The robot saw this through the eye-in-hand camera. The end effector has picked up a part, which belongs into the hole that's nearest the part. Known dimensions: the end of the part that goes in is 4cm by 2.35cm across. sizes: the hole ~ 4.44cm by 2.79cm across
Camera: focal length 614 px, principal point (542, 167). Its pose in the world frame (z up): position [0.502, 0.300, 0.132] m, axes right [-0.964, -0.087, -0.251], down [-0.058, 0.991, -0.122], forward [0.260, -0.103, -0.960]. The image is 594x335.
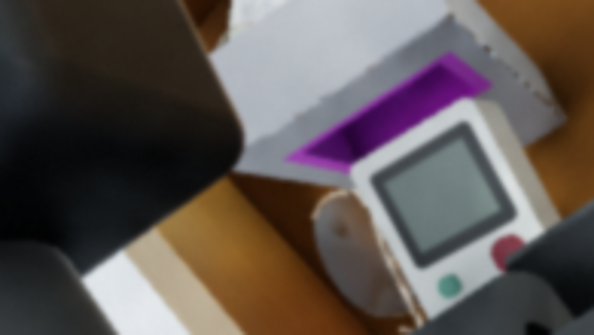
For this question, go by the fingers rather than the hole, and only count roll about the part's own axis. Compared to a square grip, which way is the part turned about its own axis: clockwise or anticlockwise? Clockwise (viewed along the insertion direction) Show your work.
Across its leading end, its midline runs from (368, 164) to (481, 96)
Square in the fingers, that would run from (365, 164) to (483, 97)
So it's rolled about 6° anticlockwise
Final answer: anticlockwise

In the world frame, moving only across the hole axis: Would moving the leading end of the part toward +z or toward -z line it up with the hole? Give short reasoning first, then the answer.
Move to the right ≈ -5.7 mm, along [-0.79, -0.53, -0.32]
Move away from the viewer ≈ -2.1 mm, along [0.27, 0.18, -0.95]
z: -5.7 × -0.32 + -2.1 × -0.95 = 3.8 mm
Final answer: +z

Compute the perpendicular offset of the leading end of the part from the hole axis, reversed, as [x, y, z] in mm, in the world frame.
[3.9, 2.6, 3.9]

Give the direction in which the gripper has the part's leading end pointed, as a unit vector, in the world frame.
[0.52, -0.83, 0.20]

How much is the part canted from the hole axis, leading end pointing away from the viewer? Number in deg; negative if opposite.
-11

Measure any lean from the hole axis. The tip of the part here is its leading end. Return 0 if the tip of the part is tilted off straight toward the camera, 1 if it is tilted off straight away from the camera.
0

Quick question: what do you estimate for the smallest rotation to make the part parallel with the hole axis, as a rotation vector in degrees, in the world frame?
[10, 6, 2]
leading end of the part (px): (423, 131)
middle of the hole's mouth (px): (395, 119)
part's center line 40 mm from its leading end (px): (491, 256)
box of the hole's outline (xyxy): [301, 63, 478, 166]
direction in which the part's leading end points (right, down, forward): [-0.48, -0.88, 0.03]
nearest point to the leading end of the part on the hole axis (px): (403, 137)
